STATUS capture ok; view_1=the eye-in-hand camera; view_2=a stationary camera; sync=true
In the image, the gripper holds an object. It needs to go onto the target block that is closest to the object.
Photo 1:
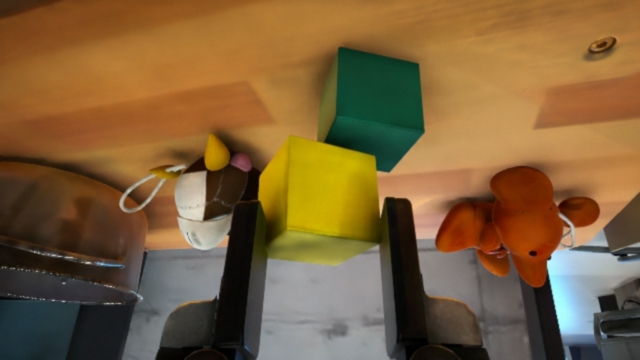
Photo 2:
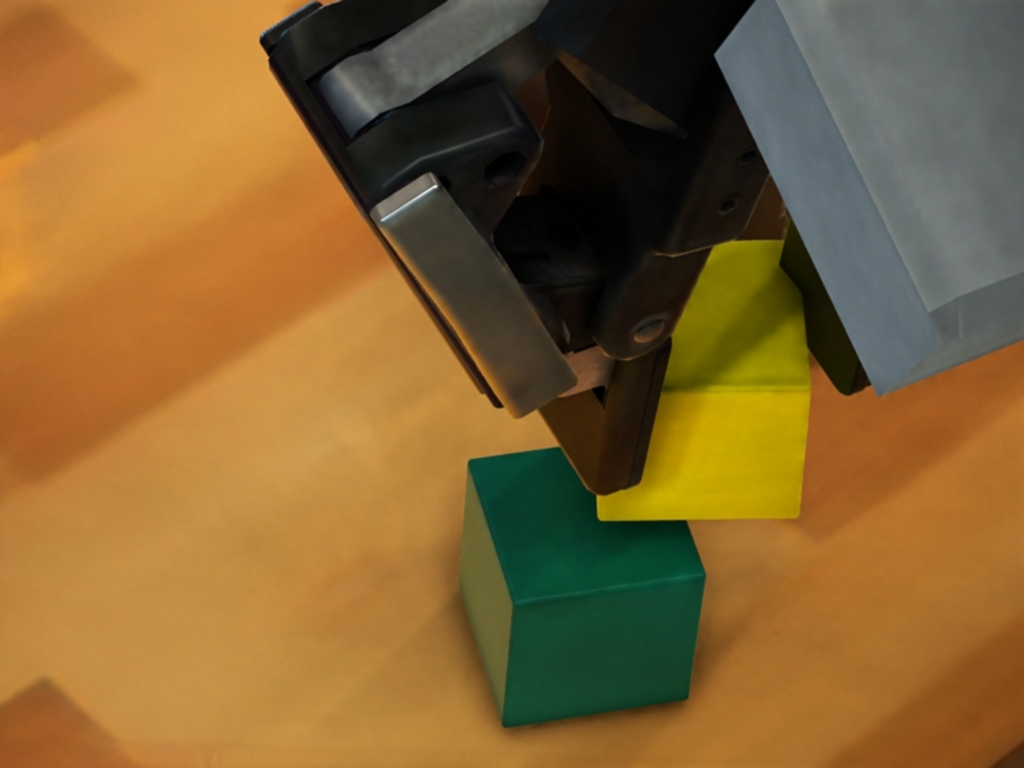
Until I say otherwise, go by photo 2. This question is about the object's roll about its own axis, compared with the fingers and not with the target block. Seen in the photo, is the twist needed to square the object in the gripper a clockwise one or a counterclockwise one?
It's a counterclockwise twist.
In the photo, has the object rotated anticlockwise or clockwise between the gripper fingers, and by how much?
It has rotated 27° clockwise between the fingers.
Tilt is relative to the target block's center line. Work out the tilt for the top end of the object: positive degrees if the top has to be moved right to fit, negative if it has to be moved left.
+3°
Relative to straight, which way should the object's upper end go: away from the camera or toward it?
Its upper end should go away from the camera.
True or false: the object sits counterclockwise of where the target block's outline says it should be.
False.
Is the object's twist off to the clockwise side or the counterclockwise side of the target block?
clockwise
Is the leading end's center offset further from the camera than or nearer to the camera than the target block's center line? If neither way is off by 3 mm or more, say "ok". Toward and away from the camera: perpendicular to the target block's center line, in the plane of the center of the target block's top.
further
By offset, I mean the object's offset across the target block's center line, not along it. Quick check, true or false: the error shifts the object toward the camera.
False
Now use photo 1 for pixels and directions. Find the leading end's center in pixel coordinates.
(314, 165)
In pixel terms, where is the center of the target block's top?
(366, 148)
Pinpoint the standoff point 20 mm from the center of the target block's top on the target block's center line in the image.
(366, 202)
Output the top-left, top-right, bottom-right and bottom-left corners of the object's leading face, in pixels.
(289, 133), (376, 155), (333, 190), (259, 175)
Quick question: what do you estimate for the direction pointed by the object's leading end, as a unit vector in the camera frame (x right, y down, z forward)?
[-0.01, -0.89, 0.45]
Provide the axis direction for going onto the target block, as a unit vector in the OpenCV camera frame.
[0.05, -0.89, 0.44]
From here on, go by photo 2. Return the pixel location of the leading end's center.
(693, 446)
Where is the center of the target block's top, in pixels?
(585, 515)
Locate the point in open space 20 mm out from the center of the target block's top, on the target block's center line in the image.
(596, 422)
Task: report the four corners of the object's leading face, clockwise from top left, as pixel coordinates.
(590, 375), (785, 372), (799, 520), (597, 523)
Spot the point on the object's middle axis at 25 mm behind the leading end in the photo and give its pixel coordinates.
(700, 330)
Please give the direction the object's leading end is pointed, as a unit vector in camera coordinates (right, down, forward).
[-0.01, 0.67, 0.74]
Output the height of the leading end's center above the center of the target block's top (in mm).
7.8 mm
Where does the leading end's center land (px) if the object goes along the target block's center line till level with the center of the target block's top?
(688, 482)
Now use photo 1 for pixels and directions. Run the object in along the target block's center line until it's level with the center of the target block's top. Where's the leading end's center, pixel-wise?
(316, 145)
